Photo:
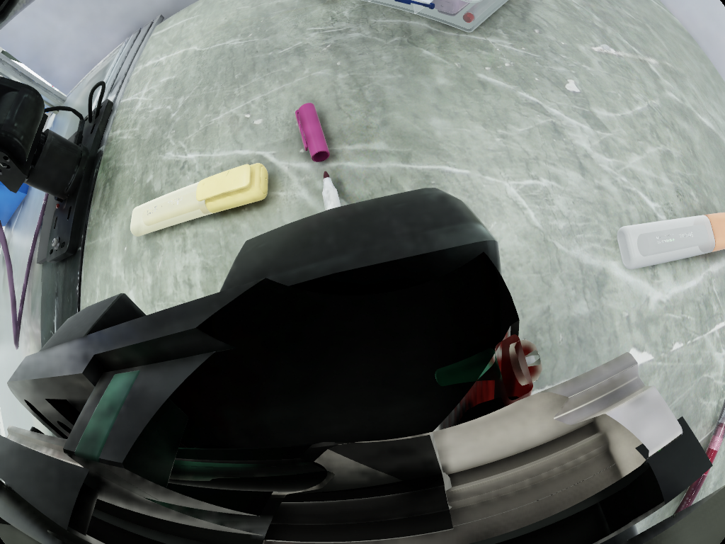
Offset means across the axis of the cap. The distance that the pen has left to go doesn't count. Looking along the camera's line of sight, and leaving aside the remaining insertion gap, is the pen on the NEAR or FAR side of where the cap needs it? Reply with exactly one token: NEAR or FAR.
NEAR

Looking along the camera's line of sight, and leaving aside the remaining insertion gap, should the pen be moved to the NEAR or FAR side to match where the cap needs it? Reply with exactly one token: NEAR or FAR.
FAR

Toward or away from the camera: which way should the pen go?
Away from the camera

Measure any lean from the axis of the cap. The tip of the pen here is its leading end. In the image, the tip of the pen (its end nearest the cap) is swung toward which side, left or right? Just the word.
right

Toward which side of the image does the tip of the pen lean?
Right

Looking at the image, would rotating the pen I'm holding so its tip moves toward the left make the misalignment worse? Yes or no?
No
